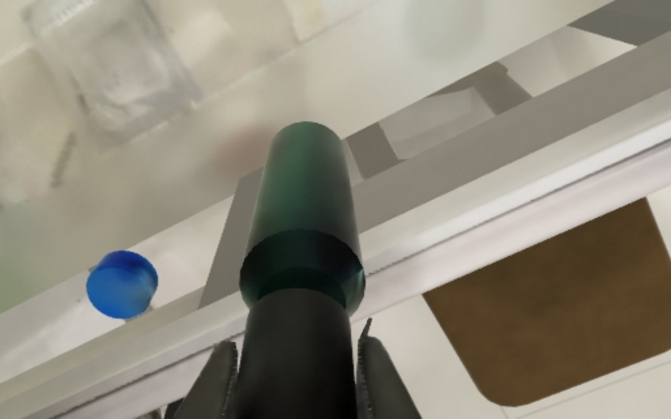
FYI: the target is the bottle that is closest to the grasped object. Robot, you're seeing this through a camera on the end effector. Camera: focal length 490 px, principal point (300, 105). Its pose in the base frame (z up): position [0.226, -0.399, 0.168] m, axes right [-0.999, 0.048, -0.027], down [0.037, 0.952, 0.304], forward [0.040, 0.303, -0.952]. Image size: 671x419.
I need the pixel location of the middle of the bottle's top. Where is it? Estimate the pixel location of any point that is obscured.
(301, 304)

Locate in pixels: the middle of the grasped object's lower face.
(298, 326)

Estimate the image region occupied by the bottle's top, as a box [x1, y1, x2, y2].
[253, 263, 349, 343]

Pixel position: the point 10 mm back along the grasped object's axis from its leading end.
(296, 372)

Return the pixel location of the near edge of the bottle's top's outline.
(303, 263)

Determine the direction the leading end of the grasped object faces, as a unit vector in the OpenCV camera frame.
[0.03, -0.43, 0.90]

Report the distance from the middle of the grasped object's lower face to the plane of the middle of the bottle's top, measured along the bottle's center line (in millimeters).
6

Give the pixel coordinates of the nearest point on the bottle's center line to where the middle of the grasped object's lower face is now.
(300, 324)

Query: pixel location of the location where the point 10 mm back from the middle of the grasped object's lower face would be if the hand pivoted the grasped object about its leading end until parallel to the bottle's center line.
(296, 366)

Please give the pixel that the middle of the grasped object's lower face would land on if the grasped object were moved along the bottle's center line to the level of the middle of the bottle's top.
(299, 306)

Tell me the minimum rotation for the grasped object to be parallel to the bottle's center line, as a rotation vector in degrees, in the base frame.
[8, -1, 0]

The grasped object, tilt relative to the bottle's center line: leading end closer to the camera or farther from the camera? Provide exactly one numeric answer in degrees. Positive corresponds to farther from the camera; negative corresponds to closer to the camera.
-8

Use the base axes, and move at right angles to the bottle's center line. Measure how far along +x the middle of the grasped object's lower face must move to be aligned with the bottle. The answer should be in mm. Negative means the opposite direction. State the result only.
-1

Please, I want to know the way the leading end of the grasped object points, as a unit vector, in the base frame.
[-0.01, -0.14, -0.99]

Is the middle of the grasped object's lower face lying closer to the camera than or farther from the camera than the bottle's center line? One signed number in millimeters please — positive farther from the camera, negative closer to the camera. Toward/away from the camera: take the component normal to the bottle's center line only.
0
